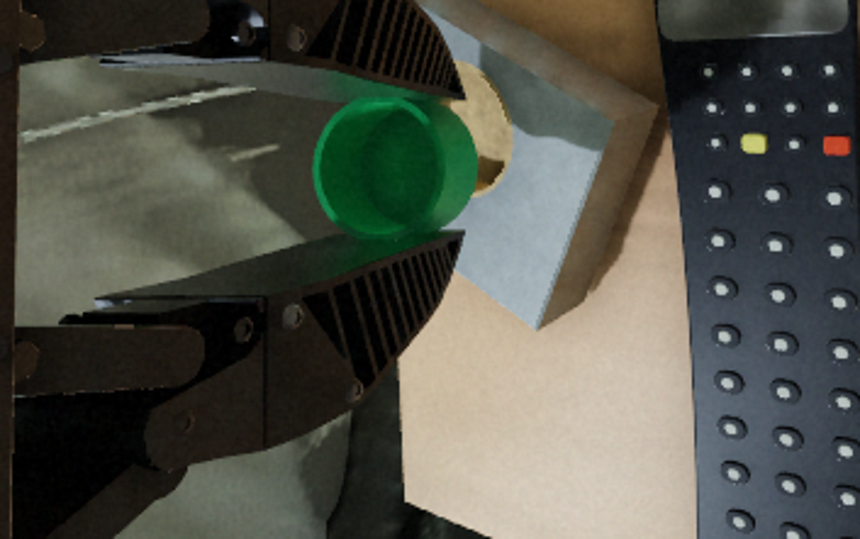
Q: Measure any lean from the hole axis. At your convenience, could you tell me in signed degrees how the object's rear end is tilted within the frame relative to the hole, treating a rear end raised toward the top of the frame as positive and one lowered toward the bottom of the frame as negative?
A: +8°
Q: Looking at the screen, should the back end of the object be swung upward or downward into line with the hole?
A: downward
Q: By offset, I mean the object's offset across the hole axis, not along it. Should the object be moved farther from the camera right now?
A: Yes
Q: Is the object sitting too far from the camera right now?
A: No
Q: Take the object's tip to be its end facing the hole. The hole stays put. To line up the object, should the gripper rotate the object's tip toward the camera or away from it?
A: Rotate the tip 17° toward the camera.
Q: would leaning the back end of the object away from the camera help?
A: yes
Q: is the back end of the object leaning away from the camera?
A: no
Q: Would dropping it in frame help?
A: No
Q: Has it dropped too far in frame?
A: Yes
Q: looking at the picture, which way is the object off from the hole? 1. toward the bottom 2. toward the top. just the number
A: 1
